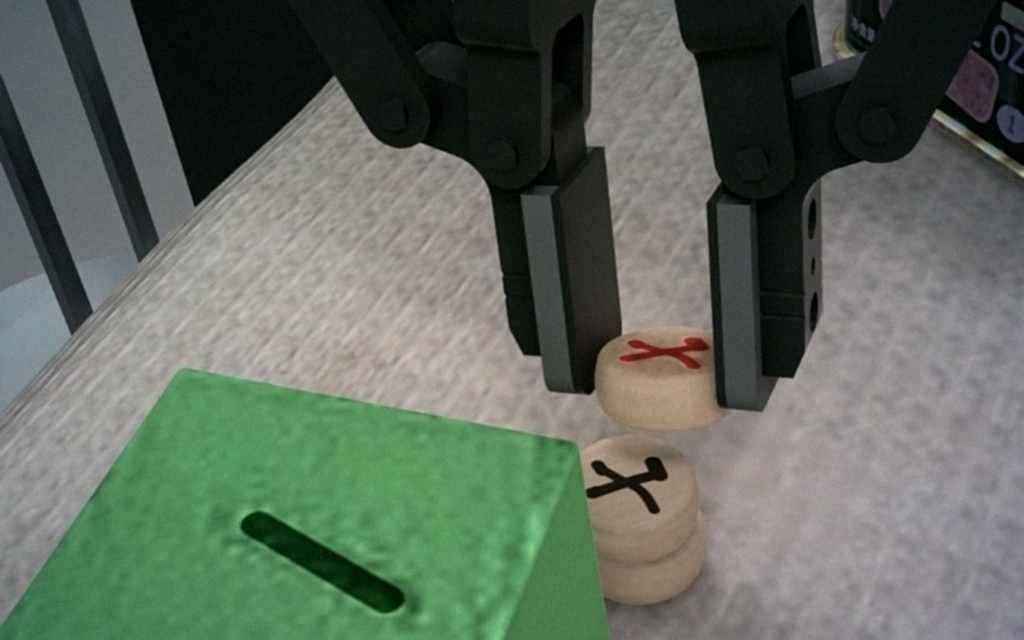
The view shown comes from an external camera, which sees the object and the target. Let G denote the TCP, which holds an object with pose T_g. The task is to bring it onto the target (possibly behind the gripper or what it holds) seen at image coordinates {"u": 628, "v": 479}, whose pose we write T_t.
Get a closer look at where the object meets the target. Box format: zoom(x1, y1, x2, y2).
zoom(460, 270, 830, 640)
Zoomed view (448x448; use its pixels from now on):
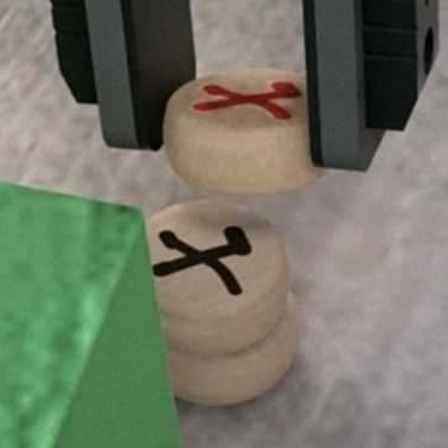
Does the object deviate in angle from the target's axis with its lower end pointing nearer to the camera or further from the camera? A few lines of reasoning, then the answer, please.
Lower end at [253, 163]
10 mm back along its center line: [250, 97]
If it were straight, that would be at [250, 111]
The difference has a component of 17.3 px further from the camera
At about 4.97 px/mm, that's 17.3 / 4.97 = 3.5 mm
Its upper end leans asin(3.5 / 10) = 20° that way, so its lower end points nearer to the camera
=> nearer
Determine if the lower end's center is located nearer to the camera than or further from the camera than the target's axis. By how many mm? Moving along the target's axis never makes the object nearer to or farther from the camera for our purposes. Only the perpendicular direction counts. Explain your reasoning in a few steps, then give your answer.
Lower end at [253, 163], target at [203, 253]
Gap along the axis ≈ 16.1 mm
Pushed straight on, it lands at [258, 241]
Its miss has a component of 8.2 px further from the camera
Scale that way ≈ 5.08 px/mm
Offset = 8.2 / 5.08 = 1.6 mm
=> further, 1.6 mm
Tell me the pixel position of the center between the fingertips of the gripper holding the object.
[247, 85]
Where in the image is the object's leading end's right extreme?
[337, 159]
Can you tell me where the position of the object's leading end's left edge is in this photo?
[169, 167]
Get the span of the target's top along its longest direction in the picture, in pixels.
160 px
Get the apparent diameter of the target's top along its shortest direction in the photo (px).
117 px
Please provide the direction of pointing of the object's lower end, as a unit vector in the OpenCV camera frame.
[0.08, 0.93, 0.36]
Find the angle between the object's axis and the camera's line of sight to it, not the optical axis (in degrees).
65°
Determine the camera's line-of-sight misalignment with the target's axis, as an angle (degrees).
42°
